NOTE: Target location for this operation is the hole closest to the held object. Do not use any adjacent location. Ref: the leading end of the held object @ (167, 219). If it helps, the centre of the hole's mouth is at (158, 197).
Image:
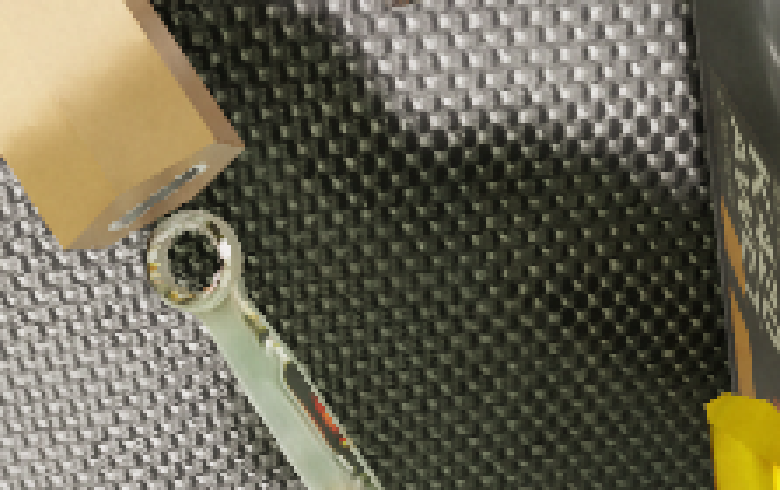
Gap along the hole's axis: 0.34 cm

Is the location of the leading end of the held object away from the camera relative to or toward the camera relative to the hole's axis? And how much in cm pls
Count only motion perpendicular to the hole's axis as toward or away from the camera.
Unclear from this view: probably between 0.50 cm toward and 0.60 cm away. I'd look again from closer, or from another side.

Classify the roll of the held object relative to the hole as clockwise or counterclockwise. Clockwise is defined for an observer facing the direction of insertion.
Counterclockwise
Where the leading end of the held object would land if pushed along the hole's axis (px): (156, 202)
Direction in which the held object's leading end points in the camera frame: [-0.54, -0.83, 0.12]
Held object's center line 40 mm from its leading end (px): (300, 432)
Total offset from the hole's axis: 0.24 cm
